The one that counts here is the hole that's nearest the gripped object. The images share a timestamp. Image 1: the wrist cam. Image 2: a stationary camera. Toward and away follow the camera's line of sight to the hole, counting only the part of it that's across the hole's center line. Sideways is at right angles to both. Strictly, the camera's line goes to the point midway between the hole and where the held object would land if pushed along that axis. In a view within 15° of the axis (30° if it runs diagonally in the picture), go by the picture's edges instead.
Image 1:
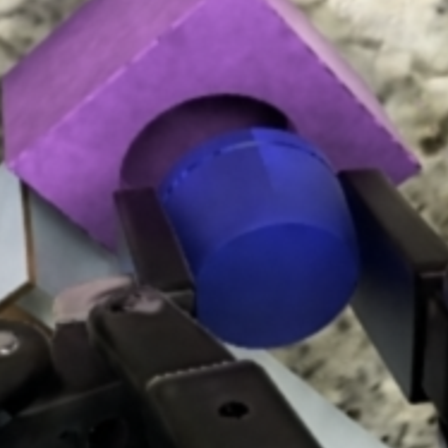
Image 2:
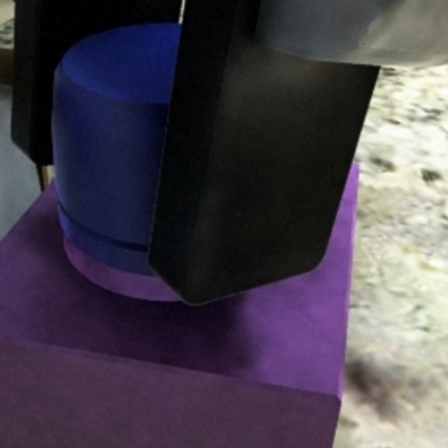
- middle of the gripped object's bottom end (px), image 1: (243, 204)
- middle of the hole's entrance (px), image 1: (212, 175)
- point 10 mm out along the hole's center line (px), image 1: (224, 209)
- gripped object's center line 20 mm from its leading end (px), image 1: (272, 281)
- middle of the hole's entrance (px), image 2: (175, 226)
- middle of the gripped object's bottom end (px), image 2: (178, 207)
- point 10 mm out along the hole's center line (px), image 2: (173, 169)
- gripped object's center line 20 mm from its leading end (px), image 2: (173, 70)
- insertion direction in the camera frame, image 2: [-0.04, 0.80, 0.59]
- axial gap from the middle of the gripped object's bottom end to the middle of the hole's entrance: 6.5 mm
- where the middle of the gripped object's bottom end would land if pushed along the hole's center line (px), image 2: (179, 244)
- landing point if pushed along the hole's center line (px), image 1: (235, 182)

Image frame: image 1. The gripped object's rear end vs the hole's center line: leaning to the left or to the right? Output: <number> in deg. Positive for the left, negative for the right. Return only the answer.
0

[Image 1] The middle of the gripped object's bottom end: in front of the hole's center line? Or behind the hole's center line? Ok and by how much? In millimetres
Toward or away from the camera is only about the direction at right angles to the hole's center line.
behind, 3.0 mm

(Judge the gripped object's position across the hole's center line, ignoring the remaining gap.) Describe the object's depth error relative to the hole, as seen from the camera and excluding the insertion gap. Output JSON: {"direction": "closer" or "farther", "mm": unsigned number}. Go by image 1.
{"direction": "farther", "mm": 3.0}

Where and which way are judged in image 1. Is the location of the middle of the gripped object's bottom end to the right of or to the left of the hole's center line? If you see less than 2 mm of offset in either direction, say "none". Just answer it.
right

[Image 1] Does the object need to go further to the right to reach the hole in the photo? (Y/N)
N

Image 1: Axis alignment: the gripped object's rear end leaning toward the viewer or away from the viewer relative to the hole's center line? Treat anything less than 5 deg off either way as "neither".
neither
